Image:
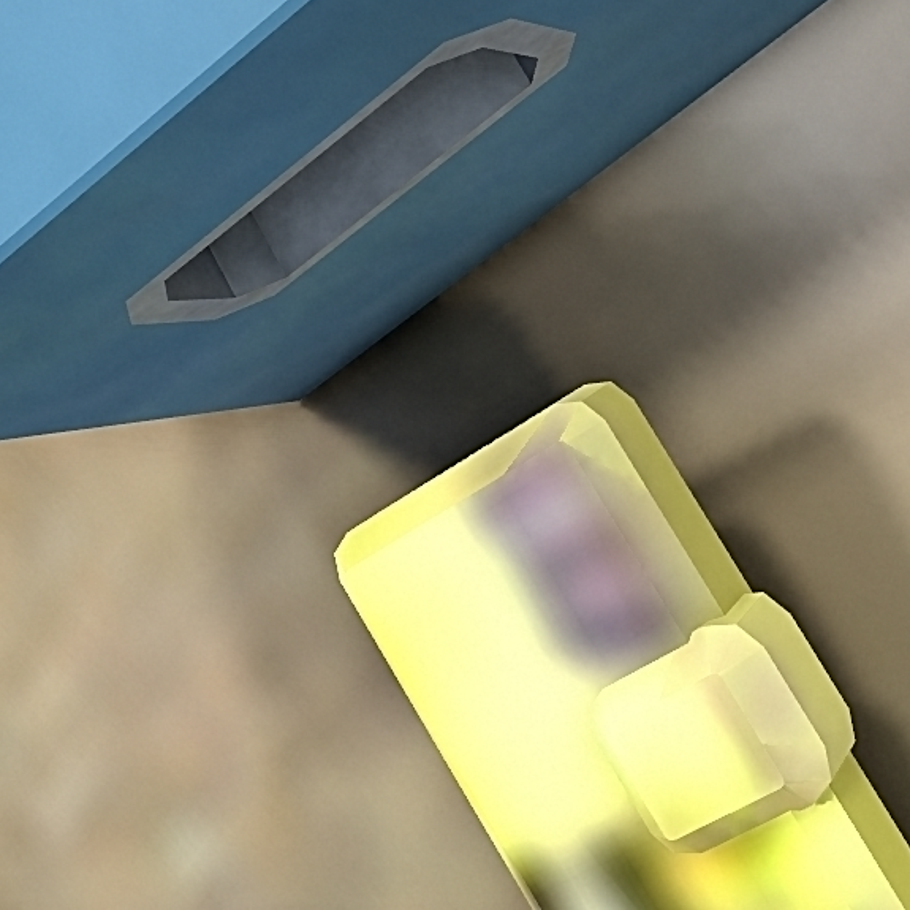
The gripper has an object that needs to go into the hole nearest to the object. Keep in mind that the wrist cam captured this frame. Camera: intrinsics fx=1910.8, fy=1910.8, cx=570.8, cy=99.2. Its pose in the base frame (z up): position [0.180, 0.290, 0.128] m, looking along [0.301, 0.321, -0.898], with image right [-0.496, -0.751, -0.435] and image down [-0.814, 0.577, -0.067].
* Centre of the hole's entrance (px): x=351, y=180
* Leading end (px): x=464, y=459
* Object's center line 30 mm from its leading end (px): x=696, y=844
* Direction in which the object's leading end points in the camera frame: [-0.53, -0.84, 0.12]
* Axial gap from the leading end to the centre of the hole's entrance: 17.9 mm
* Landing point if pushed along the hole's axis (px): x=344, y=243
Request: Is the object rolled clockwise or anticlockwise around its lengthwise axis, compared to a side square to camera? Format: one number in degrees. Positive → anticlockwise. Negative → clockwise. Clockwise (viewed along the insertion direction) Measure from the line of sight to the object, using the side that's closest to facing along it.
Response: 31
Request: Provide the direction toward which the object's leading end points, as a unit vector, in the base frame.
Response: [0.98, -0.05, 0.18]
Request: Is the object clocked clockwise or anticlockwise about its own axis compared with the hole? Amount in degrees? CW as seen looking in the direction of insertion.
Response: Anticlockwise, 3°
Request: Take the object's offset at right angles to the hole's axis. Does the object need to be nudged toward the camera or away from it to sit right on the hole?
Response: Toward it
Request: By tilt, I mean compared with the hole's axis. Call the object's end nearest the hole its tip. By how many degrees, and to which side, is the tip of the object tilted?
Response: 2° to the left
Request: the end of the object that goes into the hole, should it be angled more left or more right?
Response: right
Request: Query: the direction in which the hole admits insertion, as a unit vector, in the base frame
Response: [1.00, 0.01, 0.00]
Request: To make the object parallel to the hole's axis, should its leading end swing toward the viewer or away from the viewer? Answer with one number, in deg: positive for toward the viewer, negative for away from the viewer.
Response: -11
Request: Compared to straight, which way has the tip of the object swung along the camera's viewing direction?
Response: Toward the camera
